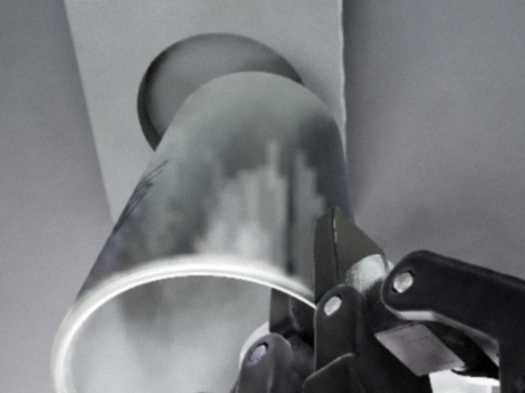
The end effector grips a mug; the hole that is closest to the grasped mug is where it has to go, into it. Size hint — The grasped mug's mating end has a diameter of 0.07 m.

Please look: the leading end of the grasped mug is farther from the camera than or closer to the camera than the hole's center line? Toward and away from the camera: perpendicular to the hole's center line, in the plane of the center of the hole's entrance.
farther

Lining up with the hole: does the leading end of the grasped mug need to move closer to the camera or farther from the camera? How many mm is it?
5 mm closer

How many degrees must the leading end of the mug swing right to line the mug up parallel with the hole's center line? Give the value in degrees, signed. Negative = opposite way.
1

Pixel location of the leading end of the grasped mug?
(256, 147)

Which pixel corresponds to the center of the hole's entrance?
(224, 114)

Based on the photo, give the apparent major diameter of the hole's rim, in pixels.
176

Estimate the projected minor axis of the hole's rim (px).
152

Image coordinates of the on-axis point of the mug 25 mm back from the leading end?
(250, 181)

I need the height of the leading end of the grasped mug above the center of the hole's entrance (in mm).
11

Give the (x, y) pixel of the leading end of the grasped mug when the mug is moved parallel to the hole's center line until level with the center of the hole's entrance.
(258, 134)

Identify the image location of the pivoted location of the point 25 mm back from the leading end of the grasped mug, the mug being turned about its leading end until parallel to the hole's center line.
(248, 181)

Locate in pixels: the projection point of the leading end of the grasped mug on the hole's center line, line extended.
(220, 127)
